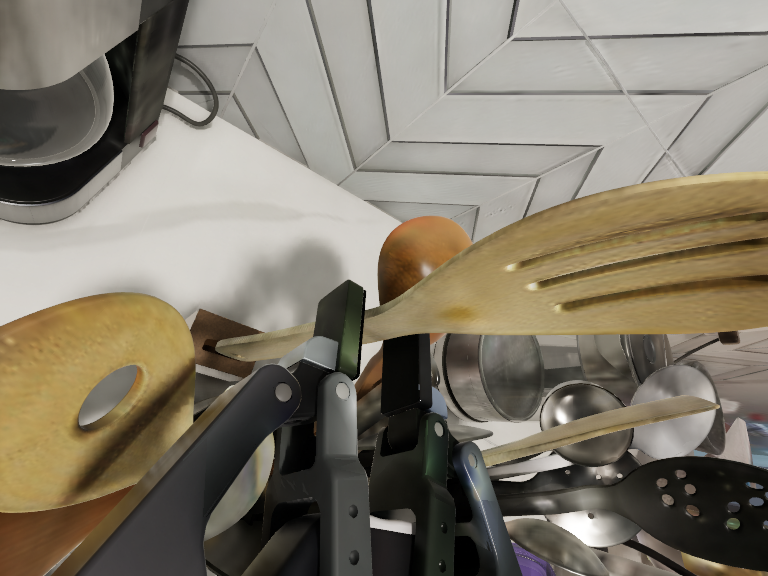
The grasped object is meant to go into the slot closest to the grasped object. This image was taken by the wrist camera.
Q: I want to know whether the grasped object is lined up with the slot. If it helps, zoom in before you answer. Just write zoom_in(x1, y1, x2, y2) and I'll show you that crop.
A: zoom_in(140, 300, 290, 450)
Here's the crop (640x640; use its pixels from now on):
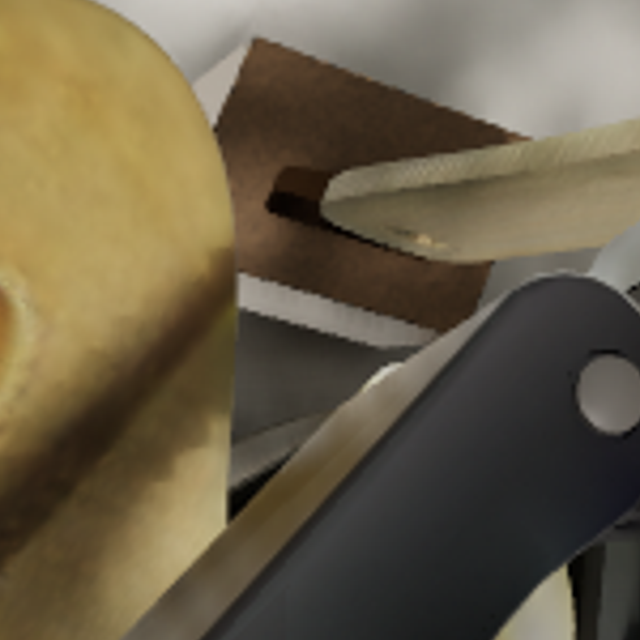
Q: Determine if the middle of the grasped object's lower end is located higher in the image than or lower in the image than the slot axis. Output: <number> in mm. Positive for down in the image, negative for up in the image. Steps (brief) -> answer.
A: Leading end at (376, 224), slot at (359, 211)
Gap along the axis ≈ 21.4 mm
Pushed straight in, it lands at (343, 234)
Its miss has a component of 23.9 px down in the image
Scale that way ≈ 5.46 px/mm
Offset = 23.9 / 5.46 = 4.4 mm
=> 4.4
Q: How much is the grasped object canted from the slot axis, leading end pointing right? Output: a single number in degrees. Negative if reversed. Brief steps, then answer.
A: Leading end at (376, 224)
50 mm back along its center line: (491, 199)
If it were straight, that would be at (470, 195)
The difference has a component of 21.2 px right
At about 6.64 px/mm, that's 21.2 / 6.64 = 3.2 mm
Its tail end leans asin(3.2 / 50) = 4° that way, so its leading end points left
=> -4
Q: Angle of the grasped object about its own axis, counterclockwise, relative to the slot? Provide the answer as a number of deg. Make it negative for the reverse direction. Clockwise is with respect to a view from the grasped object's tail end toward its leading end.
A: -3
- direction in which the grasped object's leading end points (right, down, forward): [-0.66, 0.20, 0.73]
